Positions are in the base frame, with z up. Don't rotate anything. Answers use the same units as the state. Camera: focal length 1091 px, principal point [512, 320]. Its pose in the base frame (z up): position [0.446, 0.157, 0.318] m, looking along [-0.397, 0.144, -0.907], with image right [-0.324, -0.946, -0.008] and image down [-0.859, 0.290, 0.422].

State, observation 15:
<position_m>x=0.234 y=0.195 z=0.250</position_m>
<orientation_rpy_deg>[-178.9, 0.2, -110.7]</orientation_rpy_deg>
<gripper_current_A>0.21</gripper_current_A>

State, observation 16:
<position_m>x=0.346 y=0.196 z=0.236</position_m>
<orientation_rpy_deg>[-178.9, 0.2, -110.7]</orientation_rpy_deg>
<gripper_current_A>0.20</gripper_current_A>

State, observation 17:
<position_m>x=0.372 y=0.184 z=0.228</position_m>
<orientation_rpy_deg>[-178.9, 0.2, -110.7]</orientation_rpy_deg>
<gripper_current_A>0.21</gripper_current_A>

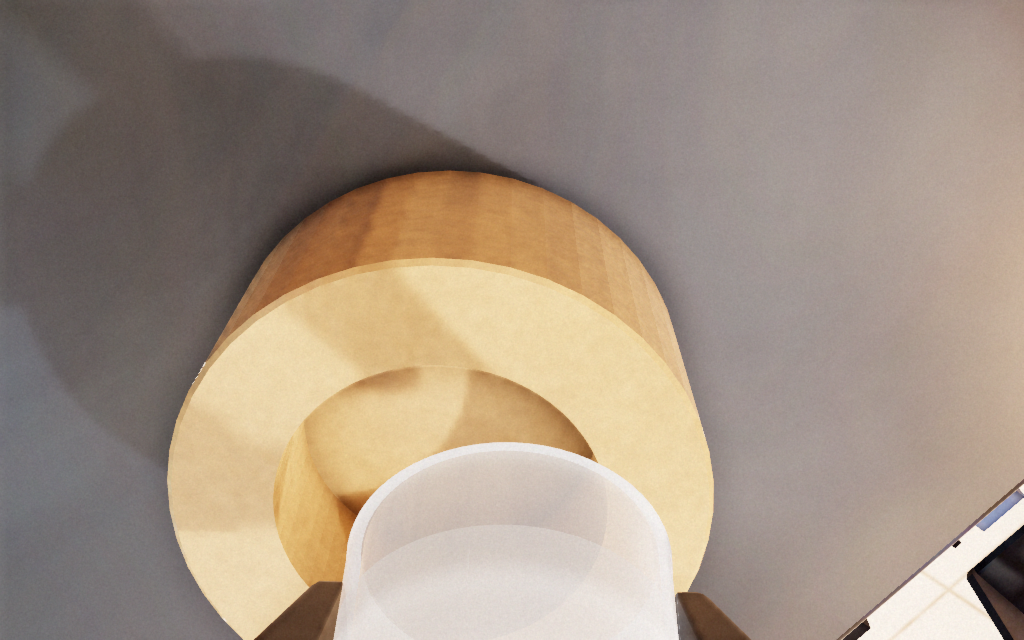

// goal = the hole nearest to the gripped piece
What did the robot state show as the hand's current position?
x=0.372 y=0.184 z=0.228
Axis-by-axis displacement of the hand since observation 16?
x=0.026 y=-0.012 z=-0.008
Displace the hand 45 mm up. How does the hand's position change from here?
x=0.000 y=0.000 z=0.045
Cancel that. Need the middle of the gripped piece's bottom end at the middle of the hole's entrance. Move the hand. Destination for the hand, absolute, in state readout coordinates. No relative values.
x=0.375 y=0.192 z=0.218
